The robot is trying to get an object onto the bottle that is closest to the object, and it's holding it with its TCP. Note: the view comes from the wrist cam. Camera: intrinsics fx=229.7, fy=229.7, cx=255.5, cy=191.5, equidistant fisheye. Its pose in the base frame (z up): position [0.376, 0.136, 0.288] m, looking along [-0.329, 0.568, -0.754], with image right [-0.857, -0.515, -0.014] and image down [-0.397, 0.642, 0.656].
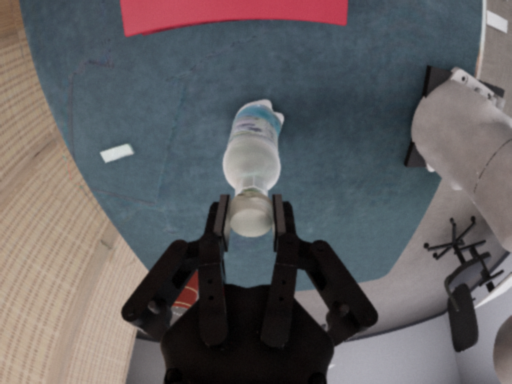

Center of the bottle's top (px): (251, 198)
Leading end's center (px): (251, 207)
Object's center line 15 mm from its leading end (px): (250, 222)
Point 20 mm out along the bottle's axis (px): (251, 216)
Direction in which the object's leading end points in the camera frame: [0.02, -0.66, 0.75]
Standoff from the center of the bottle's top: 12 mm
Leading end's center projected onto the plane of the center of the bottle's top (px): (252, 196)
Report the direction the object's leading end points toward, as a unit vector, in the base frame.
[0.00, -0.01, -1.00]
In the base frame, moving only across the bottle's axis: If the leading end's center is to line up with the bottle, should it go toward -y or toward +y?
+y
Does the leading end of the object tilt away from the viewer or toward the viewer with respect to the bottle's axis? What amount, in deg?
Toward, 1 degree
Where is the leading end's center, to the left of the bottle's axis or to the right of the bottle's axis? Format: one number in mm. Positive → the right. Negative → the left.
0
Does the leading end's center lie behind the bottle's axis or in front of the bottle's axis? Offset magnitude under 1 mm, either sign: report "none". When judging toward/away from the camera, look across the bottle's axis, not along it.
In front
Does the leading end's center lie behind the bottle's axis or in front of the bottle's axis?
In front
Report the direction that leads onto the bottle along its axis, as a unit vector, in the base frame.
[0.00, 0.00, -1.00]
